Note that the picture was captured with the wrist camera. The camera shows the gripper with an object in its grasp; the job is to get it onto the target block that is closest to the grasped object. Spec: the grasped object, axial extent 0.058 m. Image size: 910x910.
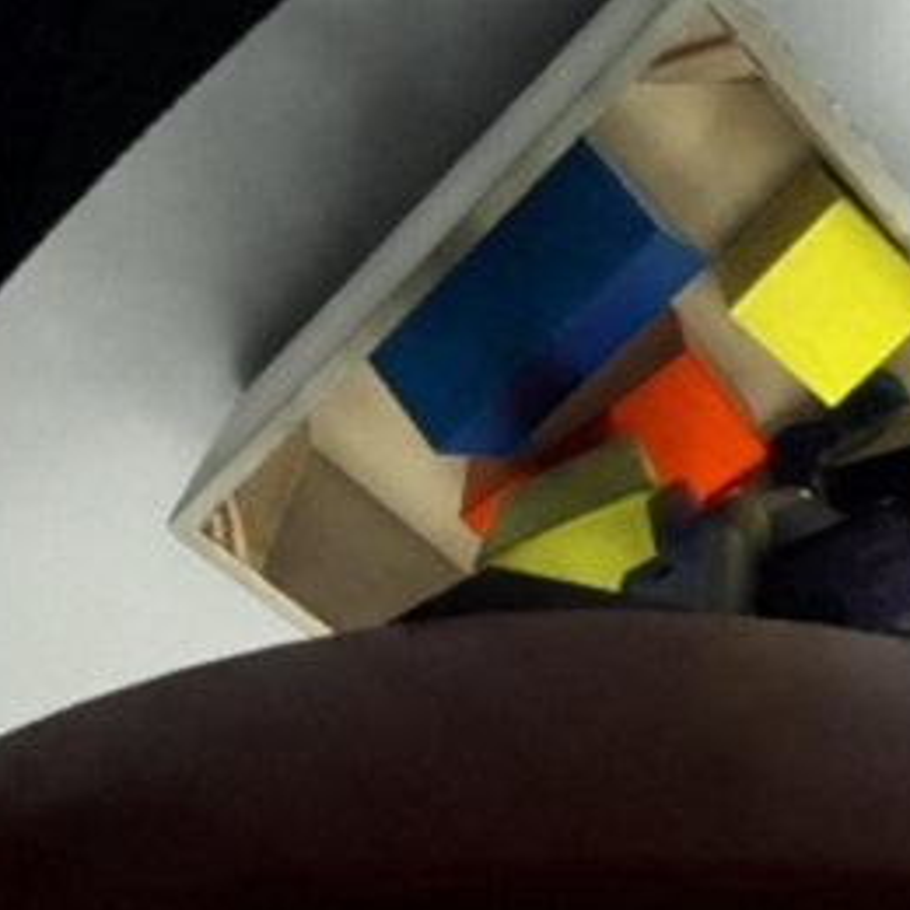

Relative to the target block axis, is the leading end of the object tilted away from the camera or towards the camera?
Away
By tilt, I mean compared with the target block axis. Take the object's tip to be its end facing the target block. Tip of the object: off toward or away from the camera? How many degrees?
Away, 17°
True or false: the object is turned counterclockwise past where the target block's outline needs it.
False
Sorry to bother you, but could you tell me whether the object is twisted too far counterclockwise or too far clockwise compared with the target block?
Clockwise
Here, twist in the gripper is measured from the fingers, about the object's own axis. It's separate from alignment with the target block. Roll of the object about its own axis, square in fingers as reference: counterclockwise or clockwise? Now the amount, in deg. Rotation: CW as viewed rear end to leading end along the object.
5° clockwise
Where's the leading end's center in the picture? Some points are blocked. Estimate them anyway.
(597, 529)
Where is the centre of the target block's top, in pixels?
(611, 486)
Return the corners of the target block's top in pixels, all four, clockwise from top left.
(456, 517), (686, 347), (770, 455), (545, 609)
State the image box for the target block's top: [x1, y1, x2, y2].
[456, 347, 770, 609]
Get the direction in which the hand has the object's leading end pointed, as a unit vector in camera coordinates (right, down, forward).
[0.01, -0.24, 0.97]
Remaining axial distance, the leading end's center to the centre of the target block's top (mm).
18.0 mm
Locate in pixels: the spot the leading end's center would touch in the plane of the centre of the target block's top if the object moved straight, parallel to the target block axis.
(594, 487)
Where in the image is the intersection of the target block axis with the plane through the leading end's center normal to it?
(615, 528)
